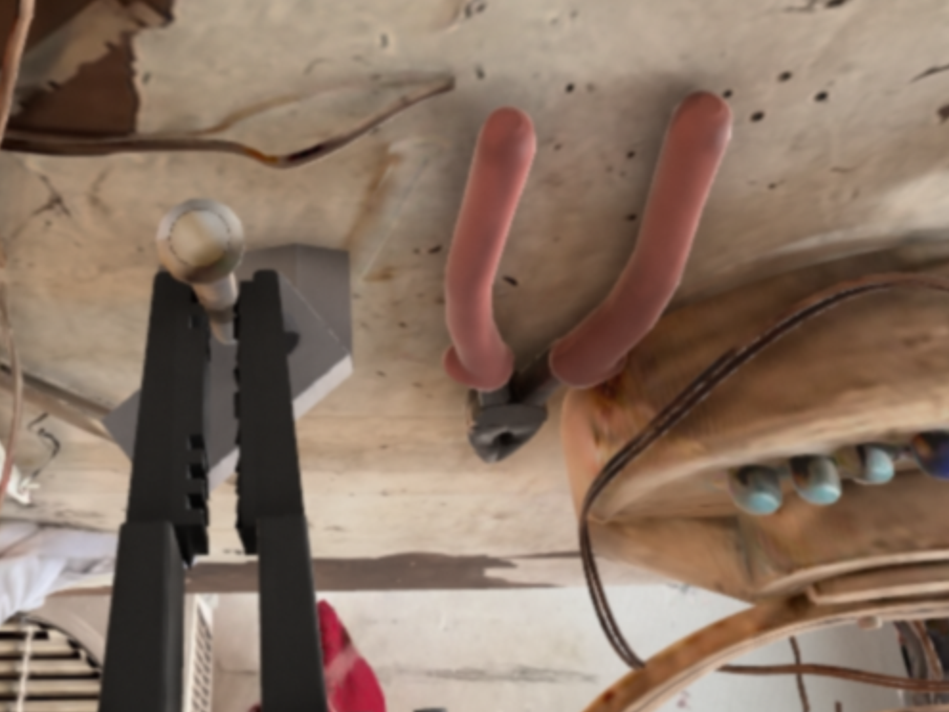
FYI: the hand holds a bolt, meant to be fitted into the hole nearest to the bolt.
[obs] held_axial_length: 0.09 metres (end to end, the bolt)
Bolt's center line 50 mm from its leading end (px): x=217, y=294
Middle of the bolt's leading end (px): x=229, y=331
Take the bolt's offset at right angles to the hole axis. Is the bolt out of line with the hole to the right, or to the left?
left
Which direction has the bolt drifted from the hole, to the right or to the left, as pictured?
It has drifted to the left.
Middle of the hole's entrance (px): x=274, y=333
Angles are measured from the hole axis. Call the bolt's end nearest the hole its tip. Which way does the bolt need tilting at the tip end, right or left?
Right
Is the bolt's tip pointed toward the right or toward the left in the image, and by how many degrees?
Toward the left, 6°
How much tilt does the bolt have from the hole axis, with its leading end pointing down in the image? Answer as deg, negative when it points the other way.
-1
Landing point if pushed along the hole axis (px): x=234, y=336
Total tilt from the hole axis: 7°
